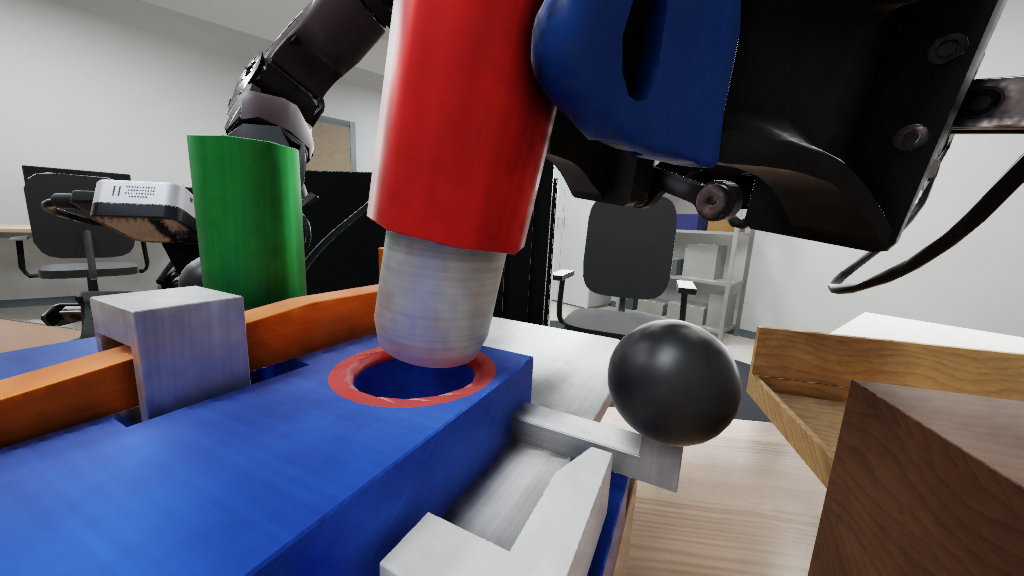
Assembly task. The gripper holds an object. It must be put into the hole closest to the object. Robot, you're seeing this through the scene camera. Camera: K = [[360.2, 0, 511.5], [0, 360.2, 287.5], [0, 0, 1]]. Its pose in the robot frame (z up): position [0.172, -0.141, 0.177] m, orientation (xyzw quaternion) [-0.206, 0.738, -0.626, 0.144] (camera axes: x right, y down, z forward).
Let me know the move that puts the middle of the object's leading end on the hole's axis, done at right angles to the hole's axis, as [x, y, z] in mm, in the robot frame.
[1.7, 2.0, 0.0]
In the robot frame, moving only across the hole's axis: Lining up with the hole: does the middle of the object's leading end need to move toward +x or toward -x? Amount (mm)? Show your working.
Move to the right ≈ -2.6 mm, along [-0.74, -0.68, 0.00]
Move further from the camera ≈ -0.3 mm, along [0.68, -0.74, 0.00]
x: -2.6 × -0.74 + -0.3 × 0.68 = 1.7 mm
Final answer: 1.7 mm +x
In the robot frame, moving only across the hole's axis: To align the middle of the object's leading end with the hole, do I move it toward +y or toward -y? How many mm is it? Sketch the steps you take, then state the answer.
Move to the right ≈ -2.6 mm, along [-0.74, -0.68, 0.00]
Move further from the camera ≈ -0.3 mm, along [0.68, -0.74, 0.00]
y: -2.6 × -0.68 + -0.3 × -0.74 = 2.0 mm
Final answer: 2.0 mm +y
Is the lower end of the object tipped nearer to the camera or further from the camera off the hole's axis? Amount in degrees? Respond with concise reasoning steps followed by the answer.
If it were straight, the object would be seen about 71° from end-on
It's seen about 65° from end-on
Its tail end leans 71 - 65 = 6° nearer to the camera, so its lower end points further from the camera
Final answer: 6° further
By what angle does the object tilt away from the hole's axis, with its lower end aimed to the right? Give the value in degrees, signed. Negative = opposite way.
-9
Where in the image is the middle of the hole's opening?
[416, 367]
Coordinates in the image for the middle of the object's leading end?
[429, 344]
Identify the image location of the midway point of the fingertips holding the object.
[446, 48]
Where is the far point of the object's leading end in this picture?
[429, 324]
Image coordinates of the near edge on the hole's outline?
[415, 397]
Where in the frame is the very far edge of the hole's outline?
[417, 346]
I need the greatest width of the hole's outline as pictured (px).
130
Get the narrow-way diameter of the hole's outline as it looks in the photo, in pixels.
49
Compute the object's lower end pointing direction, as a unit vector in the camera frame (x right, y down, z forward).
[-0.22, 0.94, 0.24]
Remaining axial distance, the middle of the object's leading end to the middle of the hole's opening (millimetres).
5.0 mm
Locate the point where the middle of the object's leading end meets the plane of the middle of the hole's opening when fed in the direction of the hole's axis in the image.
[429, 366]
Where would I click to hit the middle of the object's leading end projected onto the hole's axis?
[416, 344]
